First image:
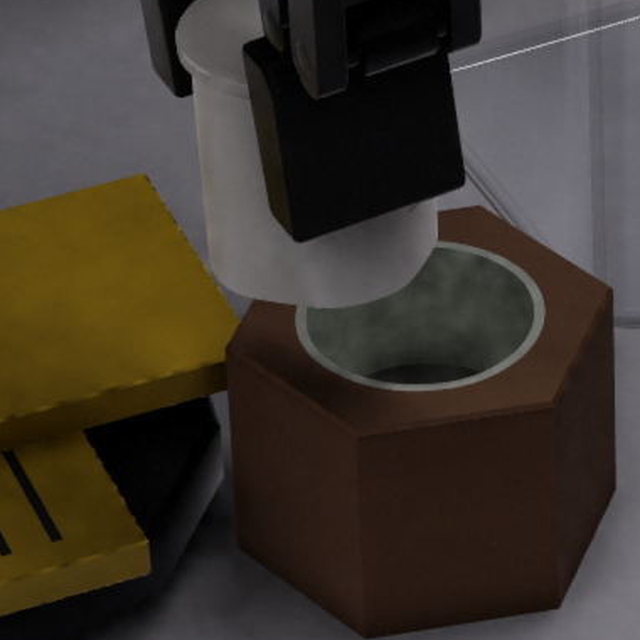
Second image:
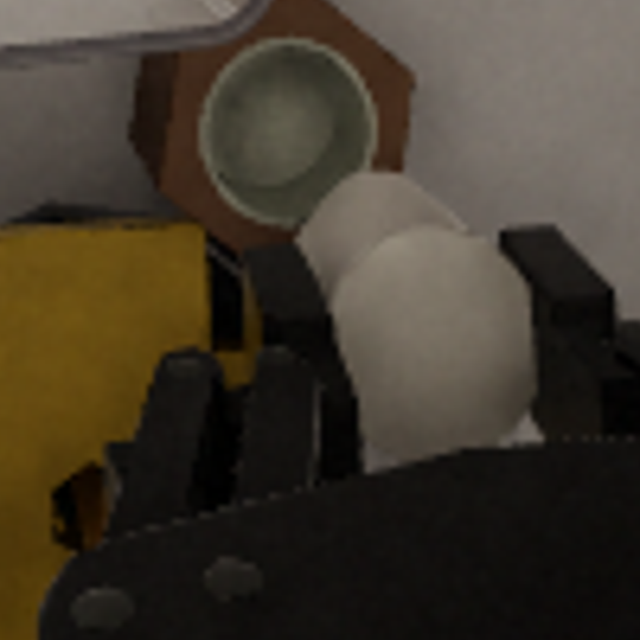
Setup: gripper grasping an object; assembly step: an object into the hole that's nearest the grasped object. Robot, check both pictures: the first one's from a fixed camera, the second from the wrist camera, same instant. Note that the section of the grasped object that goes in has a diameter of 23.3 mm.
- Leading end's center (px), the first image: (324, 247)
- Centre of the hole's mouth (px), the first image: (420, 314)
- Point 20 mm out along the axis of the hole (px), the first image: (413, 158)
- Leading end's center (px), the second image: (380, 263)
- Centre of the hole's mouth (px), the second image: (289, 131)
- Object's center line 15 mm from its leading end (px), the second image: (409, 308)
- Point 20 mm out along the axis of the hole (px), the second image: (328, 172)
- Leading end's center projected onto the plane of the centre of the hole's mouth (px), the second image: (341, 220)
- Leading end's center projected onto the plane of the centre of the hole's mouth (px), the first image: (331, 383)
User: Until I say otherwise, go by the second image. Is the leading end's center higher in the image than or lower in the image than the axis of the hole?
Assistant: Lower
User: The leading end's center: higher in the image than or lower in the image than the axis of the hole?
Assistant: Lower
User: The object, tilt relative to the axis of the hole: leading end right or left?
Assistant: Right
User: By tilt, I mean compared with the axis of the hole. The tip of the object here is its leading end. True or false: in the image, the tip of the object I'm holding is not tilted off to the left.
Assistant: True
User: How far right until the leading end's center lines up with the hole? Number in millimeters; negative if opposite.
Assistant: -7.5
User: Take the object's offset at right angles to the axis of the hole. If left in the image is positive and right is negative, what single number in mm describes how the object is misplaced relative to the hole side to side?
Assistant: -7.5 mm
